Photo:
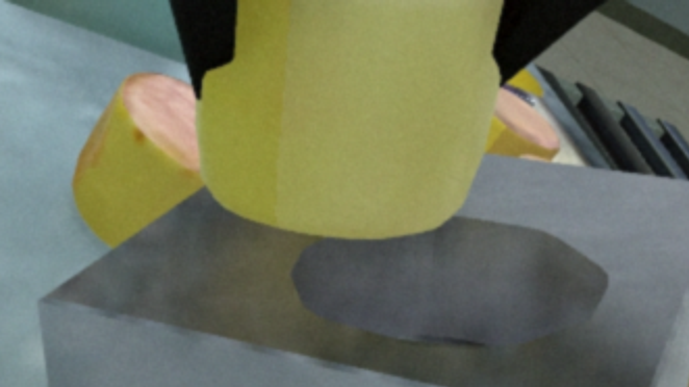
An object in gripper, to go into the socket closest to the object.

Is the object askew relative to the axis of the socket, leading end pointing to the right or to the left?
Left

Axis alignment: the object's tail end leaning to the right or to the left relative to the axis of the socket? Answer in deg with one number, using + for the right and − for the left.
5.2

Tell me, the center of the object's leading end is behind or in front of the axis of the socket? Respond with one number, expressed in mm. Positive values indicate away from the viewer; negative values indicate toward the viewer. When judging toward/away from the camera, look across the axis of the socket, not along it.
12

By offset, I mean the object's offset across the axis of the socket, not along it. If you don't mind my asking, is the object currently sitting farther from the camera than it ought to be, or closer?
farther

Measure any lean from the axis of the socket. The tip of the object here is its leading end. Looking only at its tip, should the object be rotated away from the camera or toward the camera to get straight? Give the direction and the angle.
Away from the camera, 4.9°

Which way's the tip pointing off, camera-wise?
Toward the camera.

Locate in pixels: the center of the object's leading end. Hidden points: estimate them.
(330, 204)

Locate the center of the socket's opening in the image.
(446, 274)

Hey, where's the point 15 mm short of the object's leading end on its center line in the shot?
(343, 95)

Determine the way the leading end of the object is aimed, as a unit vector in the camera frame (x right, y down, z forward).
[-0.07, 0.89, 0.44]

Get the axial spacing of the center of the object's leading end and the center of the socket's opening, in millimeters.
4 mm

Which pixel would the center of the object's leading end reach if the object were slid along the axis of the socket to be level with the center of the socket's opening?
(329, 232)

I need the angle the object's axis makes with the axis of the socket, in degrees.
7.2°
